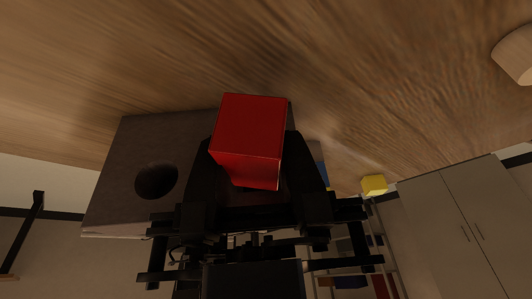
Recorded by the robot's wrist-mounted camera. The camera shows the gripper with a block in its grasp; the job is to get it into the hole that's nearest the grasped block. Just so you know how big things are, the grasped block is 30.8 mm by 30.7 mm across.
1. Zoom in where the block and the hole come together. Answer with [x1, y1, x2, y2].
[180, 80, 350, 250]
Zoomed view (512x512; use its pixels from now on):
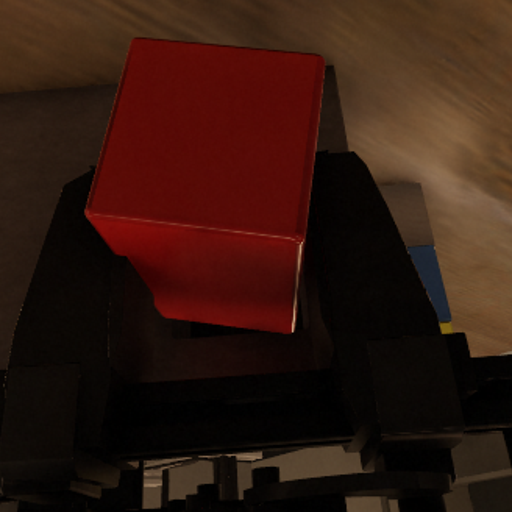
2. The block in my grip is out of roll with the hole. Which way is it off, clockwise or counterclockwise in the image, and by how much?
Clockwise, by 12°.
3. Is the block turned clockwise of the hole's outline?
Yes.
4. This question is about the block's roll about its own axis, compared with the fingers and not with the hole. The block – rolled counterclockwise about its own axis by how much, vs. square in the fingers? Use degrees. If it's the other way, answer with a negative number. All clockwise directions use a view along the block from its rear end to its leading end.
-12
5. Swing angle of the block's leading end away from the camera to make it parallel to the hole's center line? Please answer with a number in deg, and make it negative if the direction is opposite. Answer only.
-8
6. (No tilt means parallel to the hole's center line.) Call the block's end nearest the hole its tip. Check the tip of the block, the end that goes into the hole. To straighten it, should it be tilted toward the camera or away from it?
Toward the camera
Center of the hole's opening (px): (237, 271)
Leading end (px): (236, 262)
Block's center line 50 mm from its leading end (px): (216, 164)
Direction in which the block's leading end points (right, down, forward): [0.03, 0.39, 0.92]
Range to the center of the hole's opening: 15.2 cm
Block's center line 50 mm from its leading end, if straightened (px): (212, 129)
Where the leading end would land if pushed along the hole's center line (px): (238, 272)
